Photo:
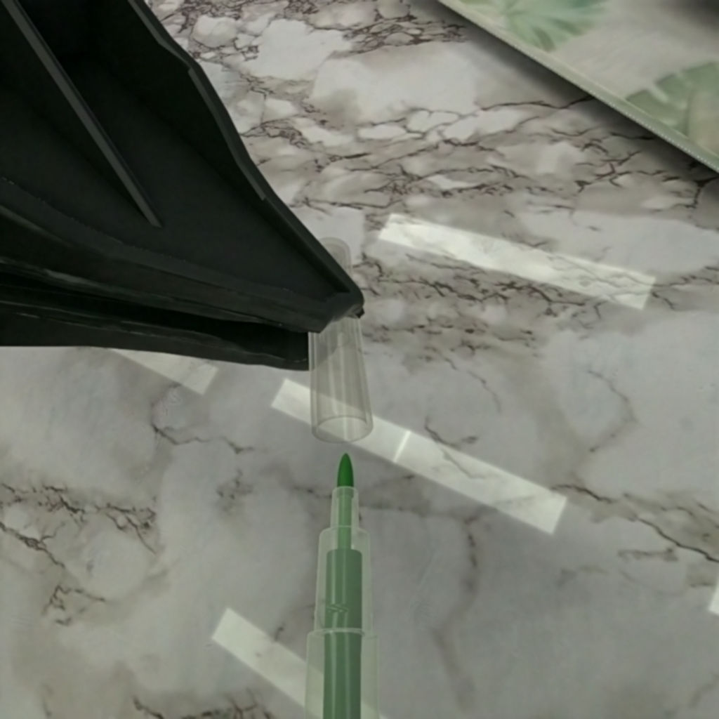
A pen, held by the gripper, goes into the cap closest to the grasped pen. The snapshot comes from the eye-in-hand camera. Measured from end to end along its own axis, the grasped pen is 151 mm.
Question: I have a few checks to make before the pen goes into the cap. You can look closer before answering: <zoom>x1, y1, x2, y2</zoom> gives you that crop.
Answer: <zoom>220, 330, 530, 640</zoom>
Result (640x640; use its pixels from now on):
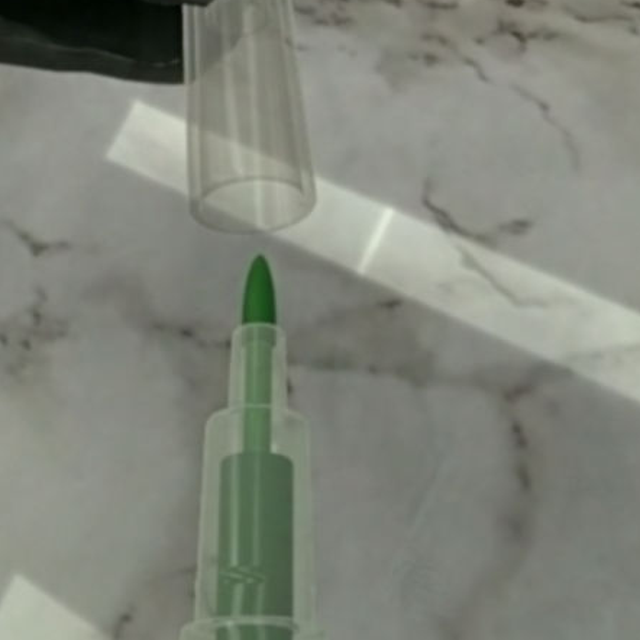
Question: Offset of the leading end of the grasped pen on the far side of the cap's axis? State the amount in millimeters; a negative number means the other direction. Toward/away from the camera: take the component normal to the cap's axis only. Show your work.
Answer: Leading end at [260, 254], cap at [252, 206]
Gap along the axis ≈ 5.4 mm
Pushed straight in, it lands at [254, 193]
Its miss has a component of 13.1 px nearer to the camera
Scale that way ≈ 5.84 px/mm
Offset = 13.1 / 5.84 = 2.2 mm
Answer: -2.2
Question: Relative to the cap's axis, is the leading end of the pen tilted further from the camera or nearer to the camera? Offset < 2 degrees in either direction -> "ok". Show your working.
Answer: If it were straight, the pen would be seen about 65° from end-on
It's seen about 66° from end-on
Its tail end leans 66 - 65 = 1° further from the camera, so its leading end points nearer to the camera
Answer: ok
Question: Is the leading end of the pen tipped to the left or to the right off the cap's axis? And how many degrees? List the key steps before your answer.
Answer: Leading end at [260, 254]
20 mm back along its center line: [256, 520]
If it were straight, that would be at [281, 518]
The difference has a component of 26.0 px to the left
At about 14.47 px/mm, that's 26.0 / 14.47 = 1.8 mm
Its tail end leans asin(1.8 / 20) = 5° that way, so its leading end points to the right
Answer: right, 5 degrees
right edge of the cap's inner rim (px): [305, 201]
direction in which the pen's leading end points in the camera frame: [0.00, -0.84, 0.54]
